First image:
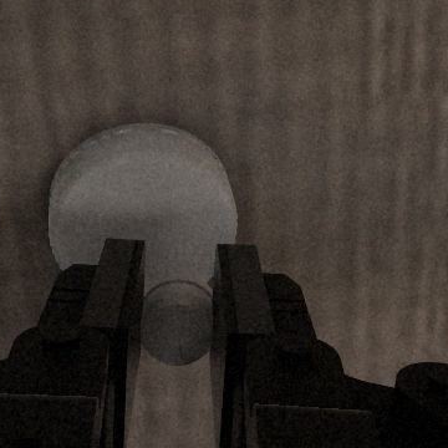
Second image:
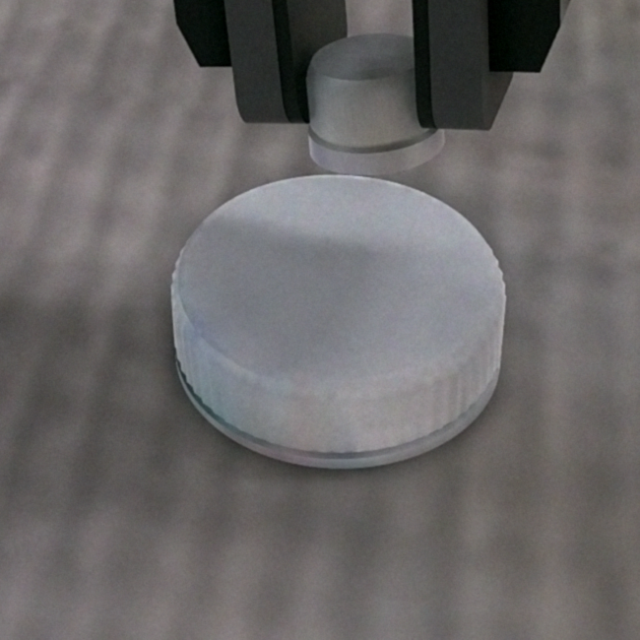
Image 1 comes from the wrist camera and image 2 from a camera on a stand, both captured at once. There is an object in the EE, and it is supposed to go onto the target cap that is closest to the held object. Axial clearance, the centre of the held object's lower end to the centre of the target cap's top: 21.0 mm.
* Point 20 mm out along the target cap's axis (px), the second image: [339, 136]
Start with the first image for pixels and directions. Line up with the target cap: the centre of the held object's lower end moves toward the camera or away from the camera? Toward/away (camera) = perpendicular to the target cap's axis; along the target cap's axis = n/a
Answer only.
Toward
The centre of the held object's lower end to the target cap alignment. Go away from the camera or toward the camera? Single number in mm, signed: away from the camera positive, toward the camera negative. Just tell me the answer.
-2.7
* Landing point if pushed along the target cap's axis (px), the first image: [166, 243]
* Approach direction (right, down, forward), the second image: [0.09, 0.75, 0.66]
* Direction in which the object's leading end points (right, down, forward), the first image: [0.01, -0.30, 0.95]
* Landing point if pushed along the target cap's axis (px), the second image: [370, 289]
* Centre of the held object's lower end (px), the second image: [376, 145]
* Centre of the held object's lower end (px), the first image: [178, 307]
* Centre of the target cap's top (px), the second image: [336, 272]
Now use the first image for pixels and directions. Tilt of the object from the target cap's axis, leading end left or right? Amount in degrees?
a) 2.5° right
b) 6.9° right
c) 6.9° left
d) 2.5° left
b
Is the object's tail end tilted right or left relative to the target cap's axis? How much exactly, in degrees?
Left, 6.9°
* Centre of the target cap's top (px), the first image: [145, 235]
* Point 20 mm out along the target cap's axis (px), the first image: [154, 296]
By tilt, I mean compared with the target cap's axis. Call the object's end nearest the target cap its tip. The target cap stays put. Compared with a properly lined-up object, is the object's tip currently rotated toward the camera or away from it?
The tip is rotated 12.0° away from the camera.
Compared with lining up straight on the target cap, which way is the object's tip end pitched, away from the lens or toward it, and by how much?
Away from the lens, 12.0°
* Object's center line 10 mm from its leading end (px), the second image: [368, 59]
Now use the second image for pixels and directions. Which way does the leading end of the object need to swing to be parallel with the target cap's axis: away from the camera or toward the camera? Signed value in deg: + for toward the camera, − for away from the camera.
-12.0
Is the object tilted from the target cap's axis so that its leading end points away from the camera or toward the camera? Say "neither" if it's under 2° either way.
Toward
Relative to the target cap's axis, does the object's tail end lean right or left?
Left
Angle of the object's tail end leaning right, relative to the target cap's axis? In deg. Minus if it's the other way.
-6.8
